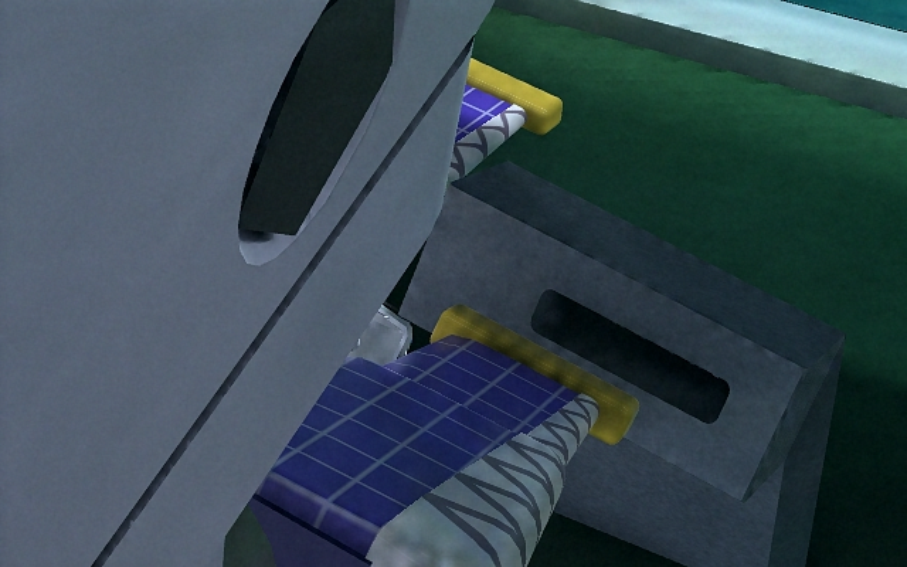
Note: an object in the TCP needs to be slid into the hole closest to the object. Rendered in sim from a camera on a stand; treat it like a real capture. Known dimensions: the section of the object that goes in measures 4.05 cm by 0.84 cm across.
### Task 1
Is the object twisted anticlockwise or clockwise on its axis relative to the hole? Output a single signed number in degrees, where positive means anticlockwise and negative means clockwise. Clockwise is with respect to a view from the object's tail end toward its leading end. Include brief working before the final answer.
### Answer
Across its leading end, its midline runs from (449, 317) to (634, 418)
Matched to the hole, that would run from (447, 320) to (636, 415)
So it's rolled about 2° clockwise
Answer: -2

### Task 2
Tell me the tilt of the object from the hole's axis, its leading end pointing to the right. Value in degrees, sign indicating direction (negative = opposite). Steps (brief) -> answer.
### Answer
Leading end at (541, 367)
50 mm back along its center line: (466, 430)
If it were straight, that would be at (433, 435)
The difference has a component of 32.5 px to the right
At about 5.52 px/mm, that's 32.5 / 5.52 = 5.9 mm
Its tail end leans asin(5.9 / 50) = 7° that way, so its leading end points to the left
Answer: -7

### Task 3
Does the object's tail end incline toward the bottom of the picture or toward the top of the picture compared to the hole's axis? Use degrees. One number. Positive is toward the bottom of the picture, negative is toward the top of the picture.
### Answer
-2

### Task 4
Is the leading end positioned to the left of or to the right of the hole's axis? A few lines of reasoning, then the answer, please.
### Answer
Leading end at (541, 367), hole at (628, 355)
Gap along the axis ≈ 15.7 mm
Pushed straight in, it lands at (570, 349)
Its miss has a component of 58.8 px to the left
Scale that way ≈ 4.87 px/mm
Offset = 58.8 / 4.87 = 12.1 mm
Answer: Left

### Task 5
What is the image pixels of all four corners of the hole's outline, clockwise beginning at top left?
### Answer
(545, 285), (733, 384), (713, 427), (527, 328)

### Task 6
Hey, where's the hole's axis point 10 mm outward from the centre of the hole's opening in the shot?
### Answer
(611, 367)

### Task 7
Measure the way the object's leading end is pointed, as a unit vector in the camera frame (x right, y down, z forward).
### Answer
[0.29, -0.17, 0.94]

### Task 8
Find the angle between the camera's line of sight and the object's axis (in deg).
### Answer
19 degrees

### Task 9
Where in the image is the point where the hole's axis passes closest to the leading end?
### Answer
(601, 374)

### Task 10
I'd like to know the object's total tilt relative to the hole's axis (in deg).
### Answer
7 degrees
